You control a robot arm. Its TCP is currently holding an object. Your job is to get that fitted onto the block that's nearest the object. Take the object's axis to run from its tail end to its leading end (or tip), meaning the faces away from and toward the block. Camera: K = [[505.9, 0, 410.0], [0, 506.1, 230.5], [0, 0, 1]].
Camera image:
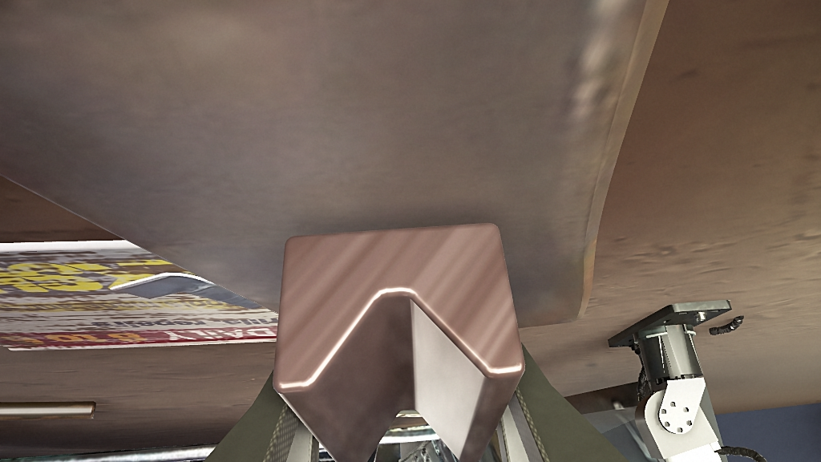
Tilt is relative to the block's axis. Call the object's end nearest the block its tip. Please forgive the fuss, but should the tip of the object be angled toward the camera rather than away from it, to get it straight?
Yes
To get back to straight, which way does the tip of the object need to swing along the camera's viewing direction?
Toward the camera
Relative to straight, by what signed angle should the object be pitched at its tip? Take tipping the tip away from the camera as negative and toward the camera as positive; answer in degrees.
+10°
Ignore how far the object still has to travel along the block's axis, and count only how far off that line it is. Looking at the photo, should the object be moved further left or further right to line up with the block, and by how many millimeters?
Further right, 2 mm
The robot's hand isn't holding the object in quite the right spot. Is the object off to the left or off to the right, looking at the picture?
It's off to the left.
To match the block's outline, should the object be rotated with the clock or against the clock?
against
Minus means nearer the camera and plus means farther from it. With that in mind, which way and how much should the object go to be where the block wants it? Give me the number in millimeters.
-9 mm
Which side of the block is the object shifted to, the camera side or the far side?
The far side, 9 mm.
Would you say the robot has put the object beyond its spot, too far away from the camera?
Yes
